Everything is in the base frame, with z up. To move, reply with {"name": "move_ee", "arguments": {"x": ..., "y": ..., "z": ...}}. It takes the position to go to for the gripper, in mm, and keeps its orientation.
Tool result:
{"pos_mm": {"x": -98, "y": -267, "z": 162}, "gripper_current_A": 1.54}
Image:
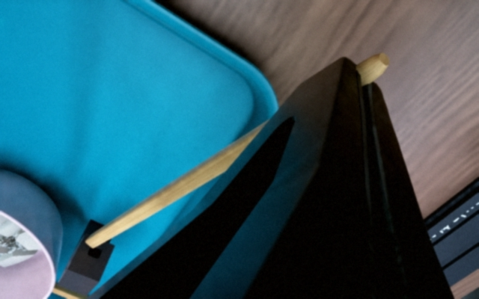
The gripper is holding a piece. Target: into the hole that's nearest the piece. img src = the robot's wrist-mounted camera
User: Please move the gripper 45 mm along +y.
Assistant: {"name": "move_ee", "arguments": {"x": -98, "y": -222, "z": 162}}
